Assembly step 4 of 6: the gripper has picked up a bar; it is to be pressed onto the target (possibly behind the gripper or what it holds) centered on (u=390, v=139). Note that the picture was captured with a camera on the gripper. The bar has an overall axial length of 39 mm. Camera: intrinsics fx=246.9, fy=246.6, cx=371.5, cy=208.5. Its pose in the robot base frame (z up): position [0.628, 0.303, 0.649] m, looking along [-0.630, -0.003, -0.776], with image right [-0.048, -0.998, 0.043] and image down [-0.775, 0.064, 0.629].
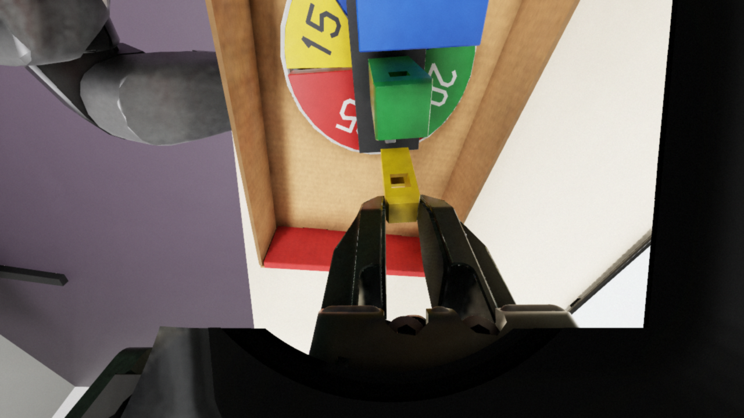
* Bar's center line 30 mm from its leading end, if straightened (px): [402, 192]

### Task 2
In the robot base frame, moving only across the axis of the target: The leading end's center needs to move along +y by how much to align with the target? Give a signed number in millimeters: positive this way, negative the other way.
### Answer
-0.8

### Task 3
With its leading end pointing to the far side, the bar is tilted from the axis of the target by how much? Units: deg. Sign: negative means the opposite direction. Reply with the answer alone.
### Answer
-6

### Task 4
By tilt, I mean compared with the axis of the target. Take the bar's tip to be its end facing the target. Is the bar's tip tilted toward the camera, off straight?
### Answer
Yes.

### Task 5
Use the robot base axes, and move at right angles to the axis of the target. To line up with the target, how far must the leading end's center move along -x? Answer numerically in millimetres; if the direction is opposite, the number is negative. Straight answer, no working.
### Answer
-0.2

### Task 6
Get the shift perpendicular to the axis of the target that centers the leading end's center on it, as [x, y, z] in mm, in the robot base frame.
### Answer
[0.2, -0.8, 0.0]

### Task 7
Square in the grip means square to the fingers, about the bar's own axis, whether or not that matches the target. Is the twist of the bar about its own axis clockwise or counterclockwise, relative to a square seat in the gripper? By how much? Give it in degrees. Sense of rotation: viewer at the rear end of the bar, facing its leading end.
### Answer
0°

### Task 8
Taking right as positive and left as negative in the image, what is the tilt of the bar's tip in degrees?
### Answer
2°

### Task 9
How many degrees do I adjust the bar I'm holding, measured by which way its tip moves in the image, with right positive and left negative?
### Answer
-2°
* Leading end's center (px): [394, 159]
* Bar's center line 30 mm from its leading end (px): [400, 198]
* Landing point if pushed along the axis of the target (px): [389, 139]

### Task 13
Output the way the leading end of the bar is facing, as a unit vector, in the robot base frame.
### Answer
[0.12, -0.02, -0.99]
